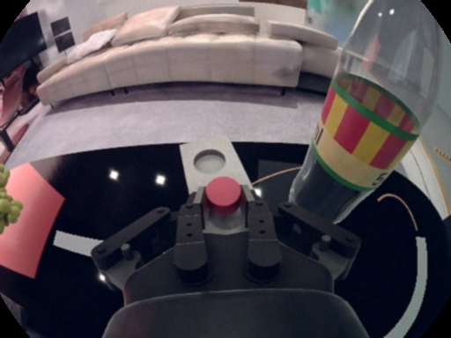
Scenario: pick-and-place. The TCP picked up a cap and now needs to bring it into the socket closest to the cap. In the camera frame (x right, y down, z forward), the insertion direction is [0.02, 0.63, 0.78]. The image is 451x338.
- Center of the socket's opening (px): (226, 211)
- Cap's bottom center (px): (223, 199)
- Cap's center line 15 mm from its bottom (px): (223, 191)
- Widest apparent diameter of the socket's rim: 40 px
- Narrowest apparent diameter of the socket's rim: 35 px
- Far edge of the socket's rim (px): (226, 194)
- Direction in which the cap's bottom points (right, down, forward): [0.01, 0.61, 0.79]
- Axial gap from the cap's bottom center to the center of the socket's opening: 10.9 mm
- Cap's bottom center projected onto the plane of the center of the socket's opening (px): (224, 205)
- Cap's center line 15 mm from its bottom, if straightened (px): (223, 190)

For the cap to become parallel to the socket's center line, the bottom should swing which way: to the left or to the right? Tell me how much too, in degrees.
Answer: Right, 1°

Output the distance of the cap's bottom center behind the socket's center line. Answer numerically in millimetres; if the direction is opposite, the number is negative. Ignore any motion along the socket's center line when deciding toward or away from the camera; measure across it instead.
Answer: +5.9

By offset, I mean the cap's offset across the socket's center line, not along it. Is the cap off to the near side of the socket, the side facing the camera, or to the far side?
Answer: far
